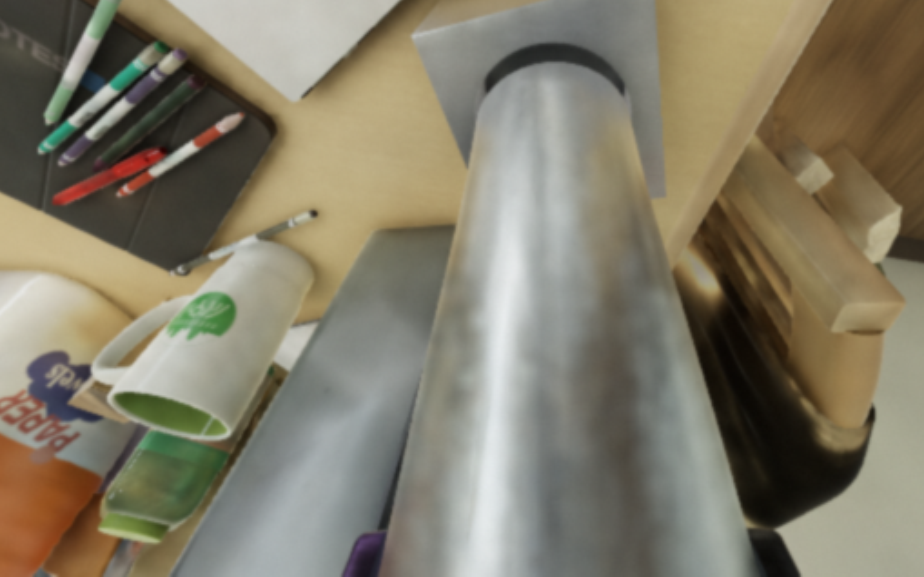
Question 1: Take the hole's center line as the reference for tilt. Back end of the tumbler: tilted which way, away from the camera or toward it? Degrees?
Away from the camera, 4.9°
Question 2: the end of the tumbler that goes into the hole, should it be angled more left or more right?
right
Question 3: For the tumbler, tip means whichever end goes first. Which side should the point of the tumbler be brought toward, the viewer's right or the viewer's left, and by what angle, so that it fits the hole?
The viewer's right, 3.5°
